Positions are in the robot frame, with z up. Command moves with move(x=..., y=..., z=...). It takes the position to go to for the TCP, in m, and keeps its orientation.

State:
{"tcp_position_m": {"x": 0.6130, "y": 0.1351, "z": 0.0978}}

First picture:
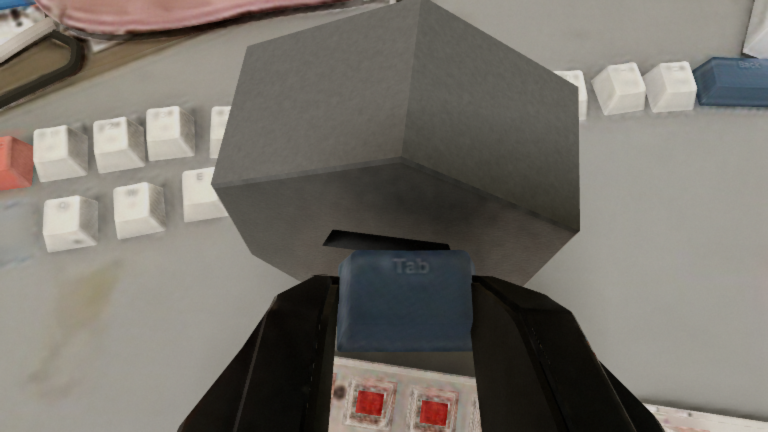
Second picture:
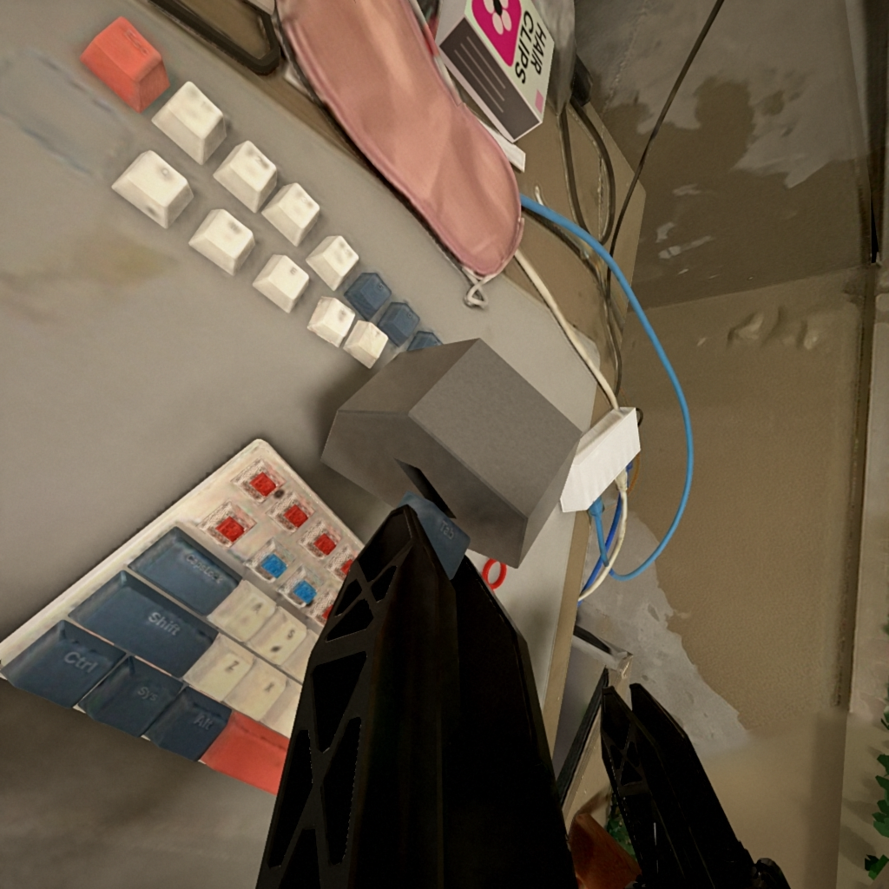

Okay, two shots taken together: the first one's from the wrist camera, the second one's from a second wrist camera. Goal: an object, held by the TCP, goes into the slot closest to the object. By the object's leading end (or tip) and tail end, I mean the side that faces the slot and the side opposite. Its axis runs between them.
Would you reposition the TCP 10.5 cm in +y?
move(x=0.6130, y=0.2401, z=0.0978)
